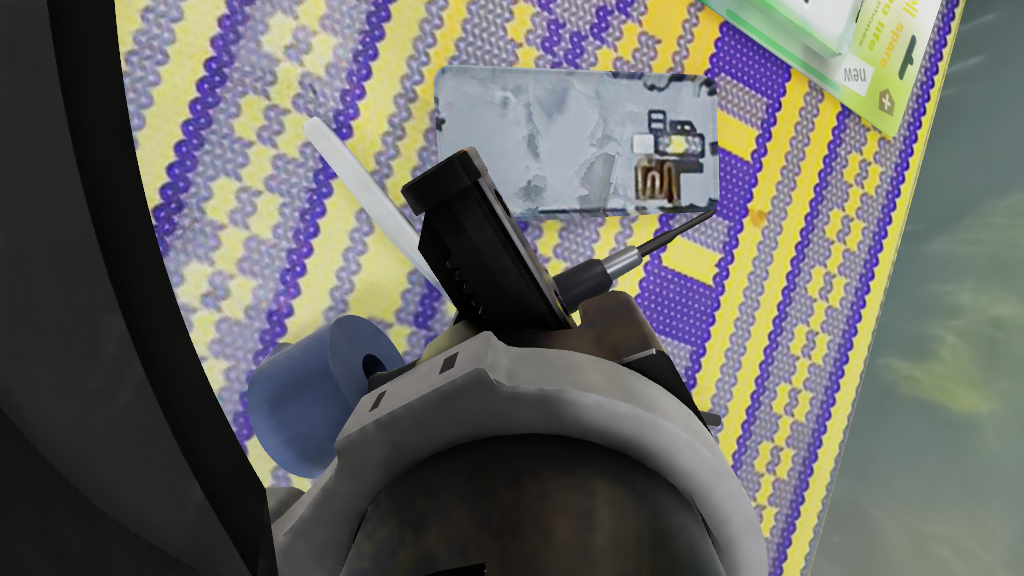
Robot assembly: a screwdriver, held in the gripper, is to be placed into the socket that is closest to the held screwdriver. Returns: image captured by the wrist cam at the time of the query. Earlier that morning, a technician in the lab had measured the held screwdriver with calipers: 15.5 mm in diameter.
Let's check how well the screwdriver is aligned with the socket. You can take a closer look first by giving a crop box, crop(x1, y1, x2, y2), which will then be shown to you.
crop(310, 330, 500, 520)
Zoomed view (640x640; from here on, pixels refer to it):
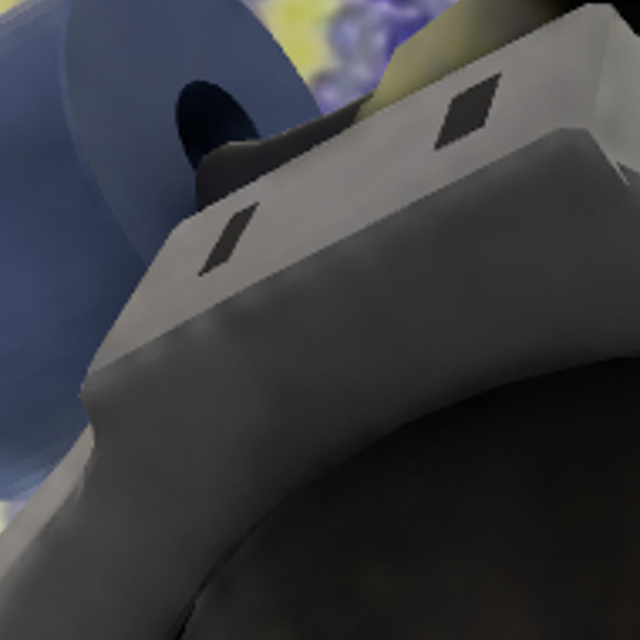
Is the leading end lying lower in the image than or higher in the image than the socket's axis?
lower
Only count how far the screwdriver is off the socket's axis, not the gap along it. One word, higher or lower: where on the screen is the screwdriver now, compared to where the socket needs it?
lower
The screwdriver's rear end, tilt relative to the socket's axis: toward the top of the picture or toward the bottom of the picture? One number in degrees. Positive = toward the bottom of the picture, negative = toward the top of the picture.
-1
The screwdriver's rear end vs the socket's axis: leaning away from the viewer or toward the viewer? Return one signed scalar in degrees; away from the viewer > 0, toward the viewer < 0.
2
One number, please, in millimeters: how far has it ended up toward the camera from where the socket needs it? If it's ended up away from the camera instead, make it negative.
+10.2 mm
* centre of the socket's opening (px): (225, 146)
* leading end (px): (237, 221)
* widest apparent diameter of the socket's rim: 146 px
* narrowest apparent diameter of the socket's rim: 75 px
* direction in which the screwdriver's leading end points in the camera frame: [-0.86, 0.49, 0.17]
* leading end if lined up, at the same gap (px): (246, 134)
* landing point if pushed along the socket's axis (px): (215, 233)
